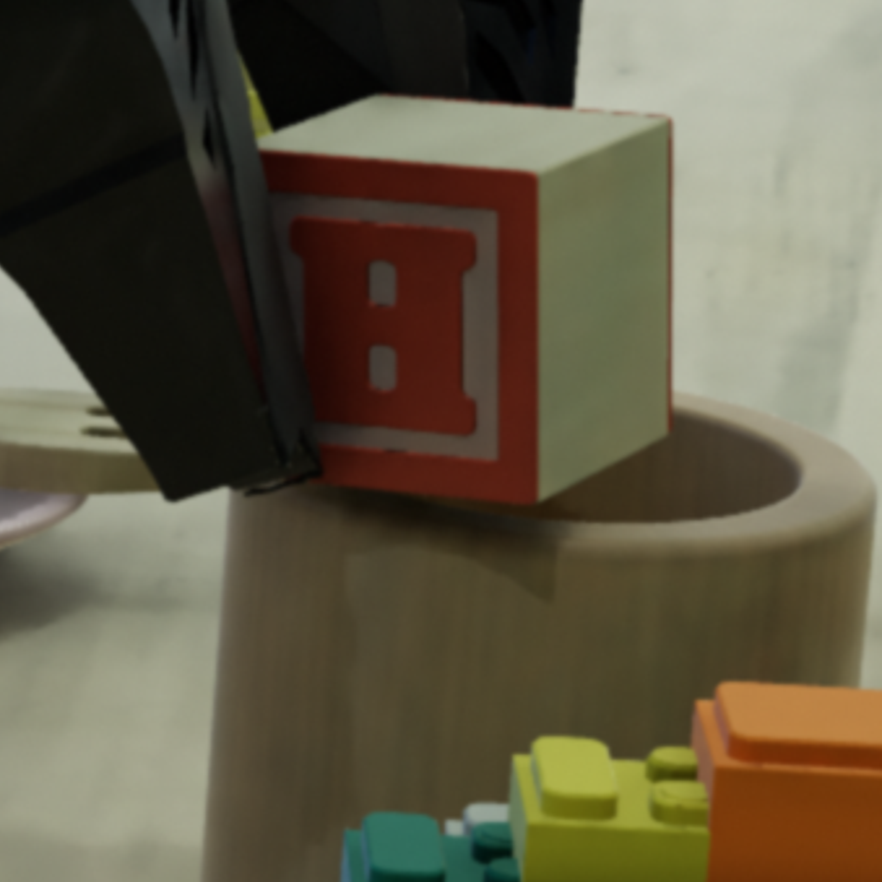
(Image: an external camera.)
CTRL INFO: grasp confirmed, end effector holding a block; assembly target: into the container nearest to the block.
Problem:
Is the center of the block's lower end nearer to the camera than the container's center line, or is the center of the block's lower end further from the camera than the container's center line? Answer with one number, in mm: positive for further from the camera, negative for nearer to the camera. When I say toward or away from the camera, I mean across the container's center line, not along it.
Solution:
-15
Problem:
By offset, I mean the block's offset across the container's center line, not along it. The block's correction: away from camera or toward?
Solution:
Away from the camera.
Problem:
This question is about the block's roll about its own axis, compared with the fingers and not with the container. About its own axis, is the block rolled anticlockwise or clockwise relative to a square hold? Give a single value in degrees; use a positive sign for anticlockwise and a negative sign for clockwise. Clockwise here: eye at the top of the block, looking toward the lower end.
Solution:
-1
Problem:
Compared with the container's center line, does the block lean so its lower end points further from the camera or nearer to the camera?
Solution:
nearer
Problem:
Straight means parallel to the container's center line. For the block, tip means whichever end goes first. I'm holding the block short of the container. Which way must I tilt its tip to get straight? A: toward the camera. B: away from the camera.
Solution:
B
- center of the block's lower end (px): [454, 454]
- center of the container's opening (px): [556, 452]
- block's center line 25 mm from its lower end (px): [453, 175]
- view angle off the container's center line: 75 degrees
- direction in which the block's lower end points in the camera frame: [0.00, 0.98, 0.18]
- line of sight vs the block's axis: 77 degrees
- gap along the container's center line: 3 mm
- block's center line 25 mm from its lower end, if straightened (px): [476, 178]
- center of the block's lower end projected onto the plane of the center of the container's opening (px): [451, 488]
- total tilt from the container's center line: 5 degrees
